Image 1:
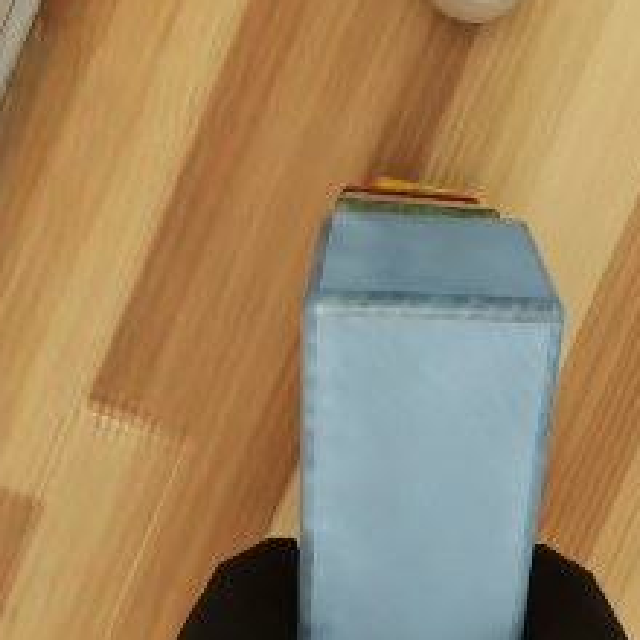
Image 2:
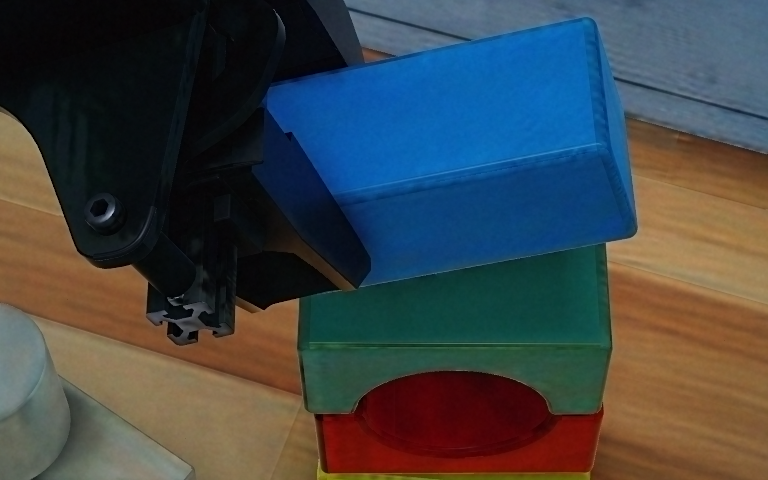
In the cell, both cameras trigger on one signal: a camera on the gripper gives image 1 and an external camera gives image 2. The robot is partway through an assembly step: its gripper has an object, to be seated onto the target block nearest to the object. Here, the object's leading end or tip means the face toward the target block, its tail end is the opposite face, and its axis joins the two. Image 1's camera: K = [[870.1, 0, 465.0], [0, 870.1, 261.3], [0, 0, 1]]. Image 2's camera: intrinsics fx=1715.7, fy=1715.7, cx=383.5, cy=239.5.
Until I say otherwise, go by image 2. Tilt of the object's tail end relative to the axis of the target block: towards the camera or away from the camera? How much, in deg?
1° towards
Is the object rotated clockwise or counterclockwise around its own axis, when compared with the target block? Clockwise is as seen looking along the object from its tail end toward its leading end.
Counterclockwise
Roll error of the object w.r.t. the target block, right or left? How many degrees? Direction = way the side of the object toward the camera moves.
2° right
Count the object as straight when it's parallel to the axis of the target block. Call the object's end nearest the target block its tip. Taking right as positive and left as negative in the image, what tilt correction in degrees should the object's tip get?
-16°
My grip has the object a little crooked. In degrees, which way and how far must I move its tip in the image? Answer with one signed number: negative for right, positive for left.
16°
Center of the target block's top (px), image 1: (406, 372)
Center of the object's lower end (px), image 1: (413, 401)
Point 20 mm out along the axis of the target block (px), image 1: (410, 402)
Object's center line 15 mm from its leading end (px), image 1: (416, 461)
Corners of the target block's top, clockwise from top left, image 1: (334, 198), (504, 212), (474, 535), (310, 529)
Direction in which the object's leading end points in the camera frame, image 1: [-0.08, -0.39, 0.92]
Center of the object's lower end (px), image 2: (468, 203)
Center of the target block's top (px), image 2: (454, 280)
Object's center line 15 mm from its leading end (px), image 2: (446, 158)
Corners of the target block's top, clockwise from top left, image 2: (302, 215), (604, 216), (613, 348), (297, 347)
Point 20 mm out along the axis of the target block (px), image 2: (456, 224)
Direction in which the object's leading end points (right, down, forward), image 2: [0.29, 0.51, 0.81]
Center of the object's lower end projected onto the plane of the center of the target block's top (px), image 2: (464, 280)
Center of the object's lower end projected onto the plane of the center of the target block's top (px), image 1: (407, 361)
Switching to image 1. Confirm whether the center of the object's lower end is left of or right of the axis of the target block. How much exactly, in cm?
0.0 cm
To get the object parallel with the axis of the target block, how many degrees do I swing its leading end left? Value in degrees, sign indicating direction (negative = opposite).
1
